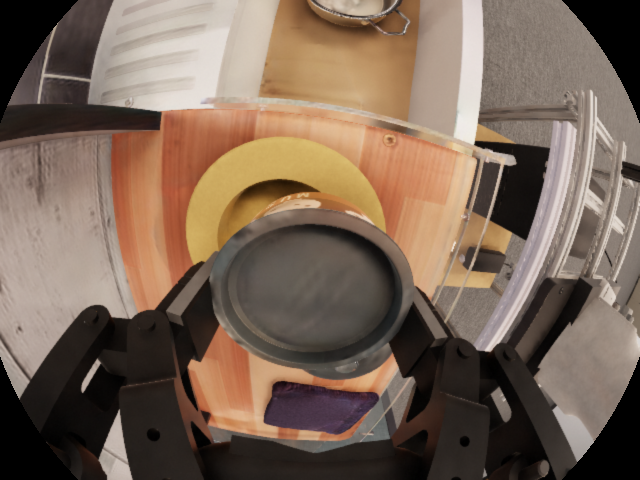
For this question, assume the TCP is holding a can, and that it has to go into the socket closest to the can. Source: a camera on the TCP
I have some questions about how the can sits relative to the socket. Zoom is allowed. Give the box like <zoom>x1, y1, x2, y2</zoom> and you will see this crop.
<zoom>130, 20, 480, 370</zoom>
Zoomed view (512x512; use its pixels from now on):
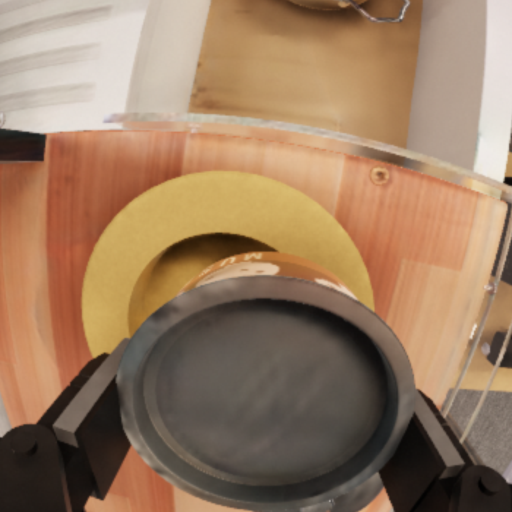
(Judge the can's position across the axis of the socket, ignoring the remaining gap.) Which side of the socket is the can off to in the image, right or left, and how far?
Right, 15 mm
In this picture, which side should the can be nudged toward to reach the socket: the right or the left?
It should be nudged toward the left.
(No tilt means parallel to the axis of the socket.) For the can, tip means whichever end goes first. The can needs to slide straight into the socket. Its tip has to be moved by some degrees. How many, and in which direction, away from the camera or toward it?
3 degrees, away from the camera.
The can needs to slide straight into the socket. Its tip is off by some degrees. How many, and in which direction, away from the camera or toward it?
3 degrees, toward the camera.
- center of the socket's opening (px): (220, 332)
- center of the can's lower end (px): (265, 354)
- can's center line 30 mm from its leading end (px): (264, 424)
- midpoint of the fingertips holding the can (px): (262, 381)
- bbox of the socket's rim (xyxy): [127, 233, 320, 412]
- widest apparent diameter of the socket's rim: 194 px
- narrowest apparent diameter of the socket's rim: 177 px
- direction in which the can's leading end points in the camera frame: [-0.02, -0.42, 0.91]
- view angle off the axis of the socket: 25 degrees
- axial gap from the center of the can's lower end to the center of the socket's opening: 15 mm
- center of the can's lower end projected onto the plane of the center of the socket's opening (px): (265, 333)
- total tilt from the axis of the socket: 3 degrees
